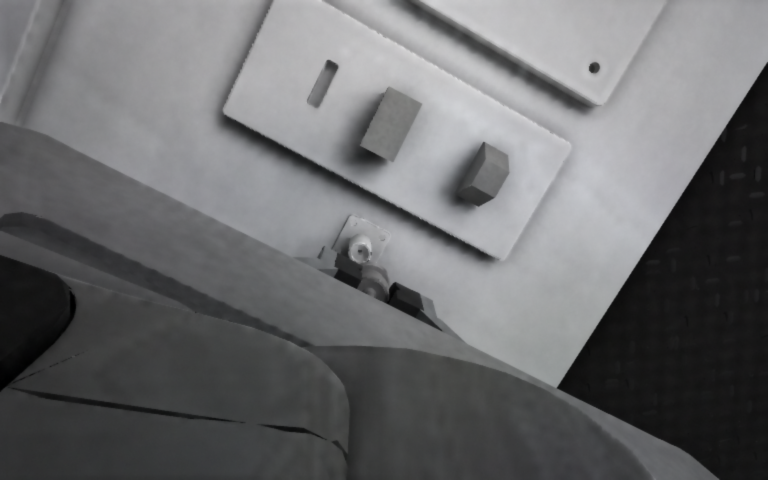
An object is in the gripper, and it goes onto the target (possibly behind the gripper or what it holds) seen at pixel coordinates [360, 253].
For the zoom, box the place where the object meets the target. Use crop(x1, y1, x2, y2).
crop(310, 200, 450, 340)
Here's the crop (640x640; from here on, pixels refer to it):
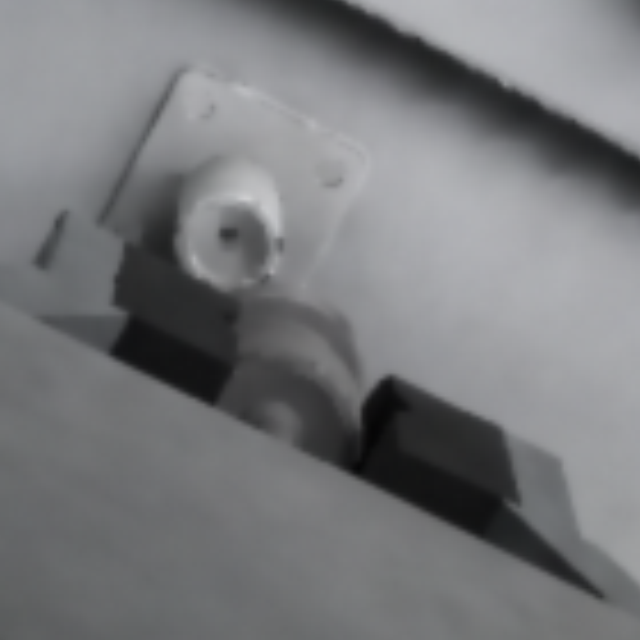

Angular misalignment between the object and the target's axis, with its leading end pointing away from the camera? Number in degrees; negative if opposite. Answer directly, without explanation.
-4

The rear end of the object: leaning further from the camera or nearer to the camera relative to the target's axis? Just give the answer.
Further

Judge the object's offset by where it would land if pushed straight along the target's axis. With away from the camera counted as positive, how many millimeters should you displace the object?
-9.6 mm
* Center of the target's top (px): [228, 246]
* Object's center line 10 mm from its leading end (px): [269, 416]
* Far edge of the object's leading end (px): [269, 458]
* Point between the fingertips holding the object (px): [261, 410]
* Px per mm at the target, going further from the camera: 12.5
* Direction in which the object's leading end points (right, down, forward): [-0.02, -0.27, 0.96]

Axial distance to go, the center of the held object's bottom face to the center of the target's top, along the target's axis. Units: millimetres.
Can't tell exactly from nearly end-on: probably 0 to 9 mm. A look from the side would settle it.
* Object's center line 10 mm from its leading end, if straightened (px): [270, 408]
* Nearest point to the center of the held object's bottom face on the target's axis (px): [228, 250]
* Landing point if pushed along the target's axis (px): [269, 364]
